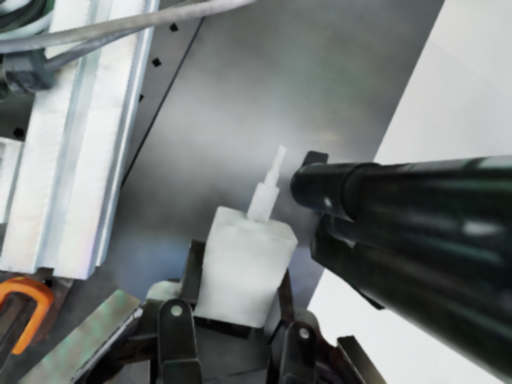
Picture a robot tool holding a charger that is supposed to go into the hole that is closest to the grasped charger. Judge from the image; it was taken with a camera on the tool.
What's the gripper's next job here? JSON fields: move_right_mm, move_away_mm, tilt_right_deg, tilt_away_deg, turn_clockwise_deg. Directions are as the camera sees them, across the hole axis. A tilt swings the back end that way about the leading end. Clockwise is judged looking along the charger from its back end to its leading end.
{"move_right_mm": -1.5, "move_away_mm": 4.1, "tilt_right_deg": -1, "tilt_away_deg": -1, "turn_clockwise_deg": 9}
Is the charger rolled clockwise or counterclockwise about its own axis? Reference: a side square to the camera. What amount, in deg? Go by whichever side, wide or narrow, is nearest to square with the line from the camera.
15° counterclockwise
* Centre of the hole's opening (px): (219, 316)
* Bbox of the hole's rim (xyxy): [178, 294, 255, 342]
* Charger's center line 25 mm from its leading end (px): (235, 280)
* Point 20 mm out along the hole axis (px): (230, 284)
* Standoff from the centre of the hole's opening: 0.2 mm
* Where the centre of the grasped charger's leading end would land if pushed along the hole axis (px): (220, 323)
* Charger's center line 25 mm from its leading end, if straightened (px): (235, 281)
